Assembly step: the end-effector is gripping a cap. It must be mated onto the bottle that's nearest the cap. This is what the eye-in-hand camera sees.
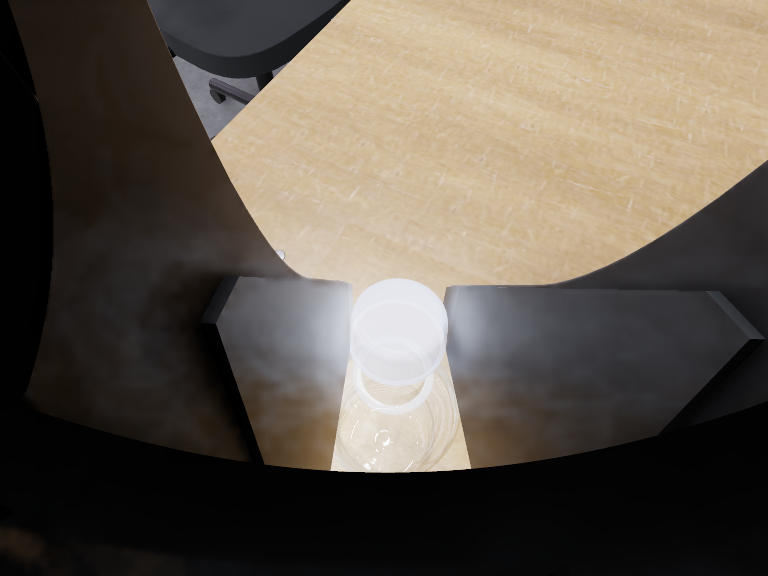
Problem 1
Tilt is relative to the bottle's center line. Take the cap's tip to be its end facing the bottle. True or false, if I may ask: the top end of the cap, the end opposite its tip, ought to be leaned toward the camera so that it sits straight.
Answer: True
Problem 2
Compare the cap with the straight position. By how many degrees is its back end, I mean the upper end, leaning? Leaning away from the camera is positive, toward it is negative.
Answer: +6.4°
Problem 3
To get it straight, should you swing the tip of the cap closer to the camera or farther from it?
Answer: farther
